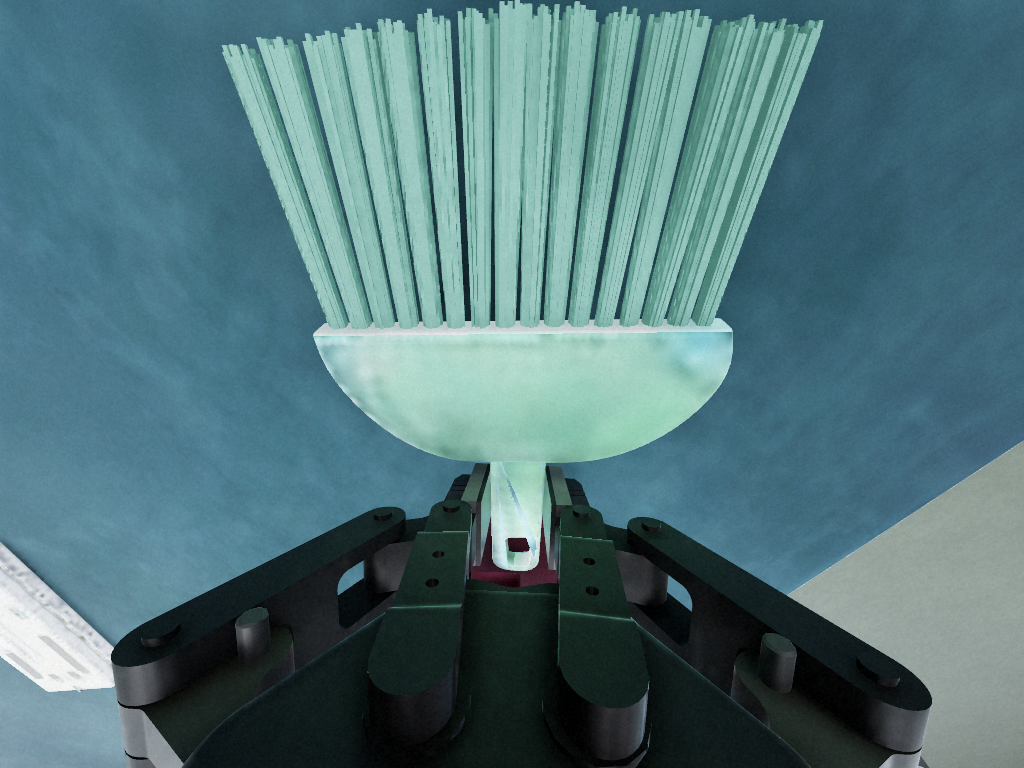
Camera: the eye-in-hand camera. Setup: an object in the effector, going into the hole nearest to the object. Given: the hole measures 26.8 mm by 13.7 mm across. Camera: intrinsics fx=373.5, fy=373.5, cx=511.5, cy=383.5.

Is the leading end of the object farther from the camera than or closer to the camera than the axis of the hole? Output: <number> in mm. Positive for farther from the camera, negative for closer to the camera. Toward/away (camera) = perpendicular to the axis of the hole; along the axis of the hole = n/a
11.1
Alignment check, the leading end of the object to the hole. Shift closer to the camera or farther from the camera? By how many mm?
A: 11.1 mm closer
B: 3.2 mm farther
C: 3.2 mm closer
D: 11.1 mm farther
A
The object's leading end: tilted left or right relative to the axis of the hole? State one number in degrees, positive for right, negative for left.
1
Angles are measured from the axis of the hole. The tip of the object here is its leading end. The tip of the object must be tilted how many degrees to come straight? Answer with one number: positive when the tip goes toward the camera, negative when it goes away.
+8°
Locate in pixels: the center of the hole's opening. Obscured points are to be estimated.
(491, 585)
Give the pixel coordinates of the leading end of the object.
(516, 563)
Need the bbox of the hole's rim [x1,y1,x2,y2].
[460, 571, 520, 600]
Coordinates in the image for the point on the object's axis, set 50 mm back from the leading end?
(518, 494)
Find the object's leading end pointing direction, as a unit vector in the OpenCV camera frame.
[-0.01, 0.83, 0.55]
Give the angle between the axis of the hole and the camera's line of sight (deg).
36°
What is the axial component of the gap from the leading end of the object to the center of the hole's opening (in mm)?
1.0 mm
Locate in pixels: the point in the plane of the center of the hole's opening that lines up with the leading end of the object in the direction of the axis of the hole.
(516, 564)
